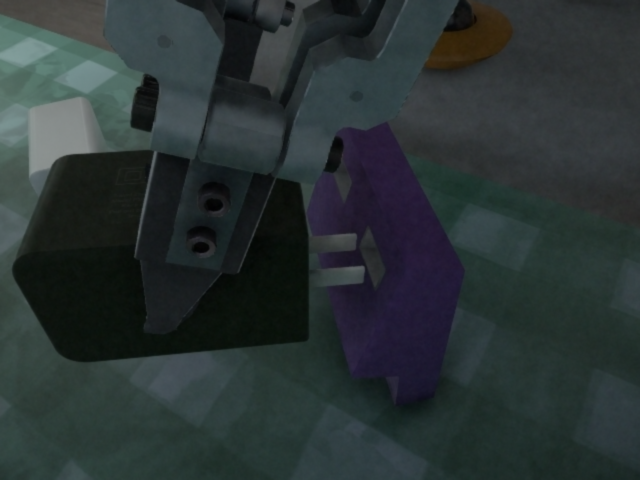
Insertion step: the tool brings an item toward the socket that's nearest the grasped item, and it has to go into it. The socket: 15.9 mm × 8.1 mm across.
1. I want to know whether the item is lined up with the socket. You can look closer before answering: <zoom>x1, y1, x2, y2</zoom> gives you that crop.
<zoom>230, 210, 450, 430</zoom>
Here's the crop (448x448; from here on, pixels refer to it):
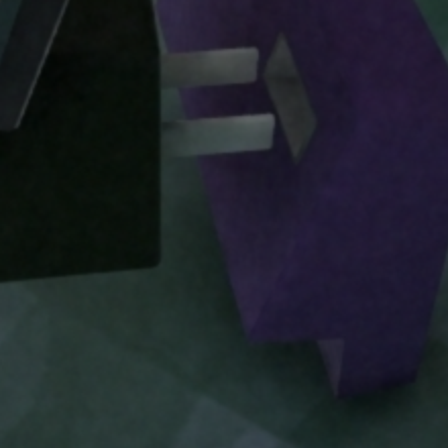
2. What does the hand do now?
Swing the item's back end 6.4 degrees toward the top of the picture and 13.2 degrees nearer to the camera, pivoting on its leading end. Move the item 1.7 mm further from the camera. Then slide it straight in.
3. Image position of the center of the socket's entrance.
(288, 97)
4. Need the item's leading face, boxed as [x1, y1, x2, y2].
[254, 44, 275, 150]
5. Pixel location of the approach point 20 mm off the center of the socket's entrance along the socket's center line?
(150, 92)
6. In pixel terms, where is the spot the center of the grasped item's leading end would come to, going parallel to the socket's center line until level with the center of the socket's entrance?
(293, 97)
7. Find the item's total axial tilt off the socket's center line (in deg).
14.6
